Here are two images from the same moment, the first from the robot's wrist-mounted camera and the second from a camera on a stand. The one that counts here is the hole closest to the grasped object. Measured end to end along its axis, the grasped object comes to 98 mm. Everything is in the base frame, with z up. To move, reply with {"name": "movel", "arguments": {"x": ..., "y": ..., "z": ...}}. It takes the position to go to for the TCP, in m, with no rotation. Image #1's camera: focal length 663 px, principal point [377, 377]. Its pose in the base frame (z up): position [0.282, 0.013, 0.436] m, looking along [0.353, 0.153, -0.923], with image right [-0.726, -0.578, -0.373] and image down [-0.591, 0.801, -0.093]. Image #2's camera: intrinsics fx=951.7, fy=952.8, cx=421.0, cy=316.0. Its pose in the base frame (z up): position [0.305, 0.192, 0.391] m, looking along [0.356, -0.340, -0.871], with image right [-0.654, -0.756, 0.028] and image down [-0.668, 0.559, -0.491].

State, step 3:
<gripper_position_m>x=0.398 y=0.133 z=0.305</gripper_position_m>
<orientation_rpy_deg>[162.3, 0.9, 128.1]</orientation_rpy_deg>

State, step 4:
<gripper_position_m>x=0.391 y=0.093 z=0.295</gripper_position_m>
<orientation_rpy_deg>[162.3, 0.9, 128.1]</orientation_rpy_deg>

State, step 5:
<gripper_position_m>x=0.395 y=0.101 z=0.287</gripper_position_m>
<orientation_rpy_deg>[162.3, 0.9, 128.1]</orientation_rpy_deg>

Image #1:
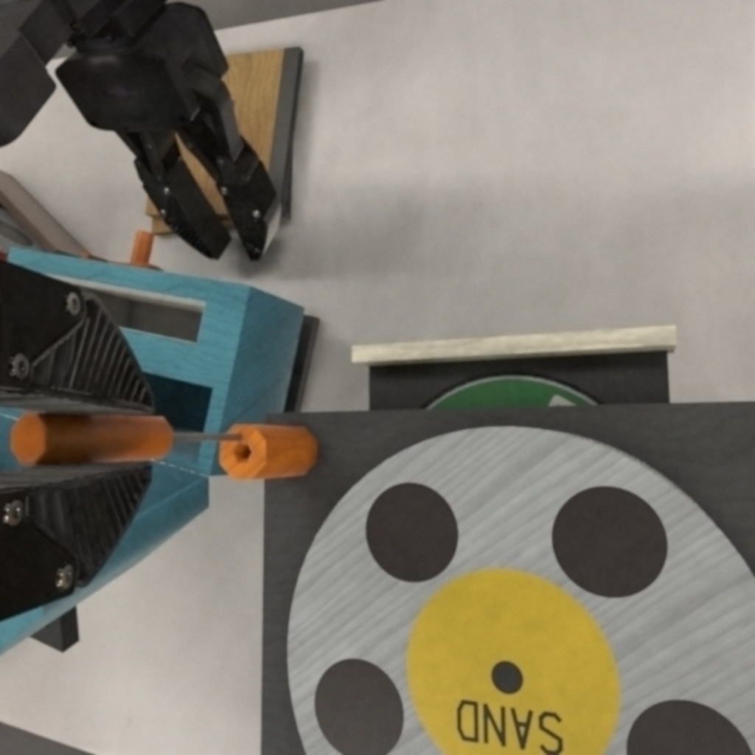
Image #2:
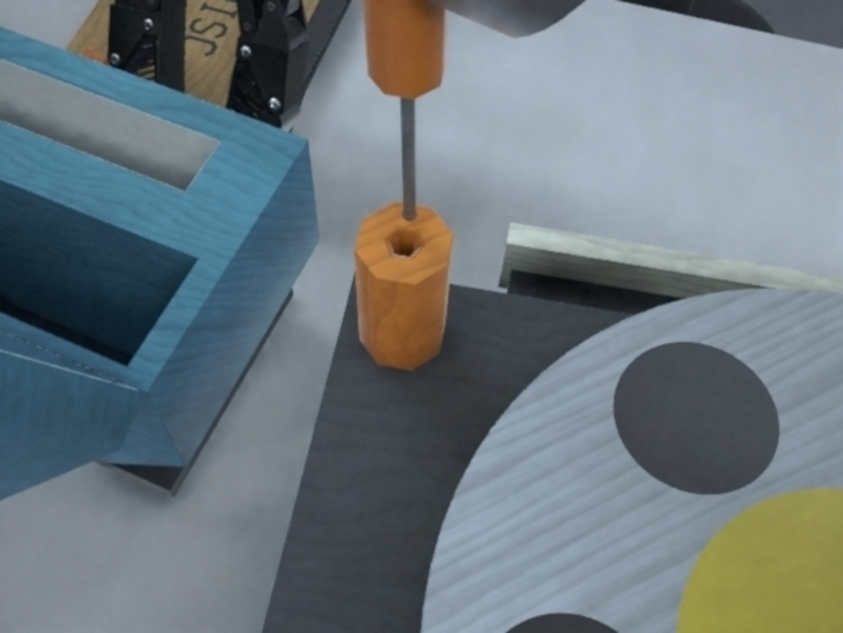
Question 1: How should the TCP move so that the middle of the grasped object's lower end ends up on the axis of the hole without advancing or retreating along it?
{"name": "movel", "arguments": {"x": 0.391, "y": 0.106, "z": 0.287}}
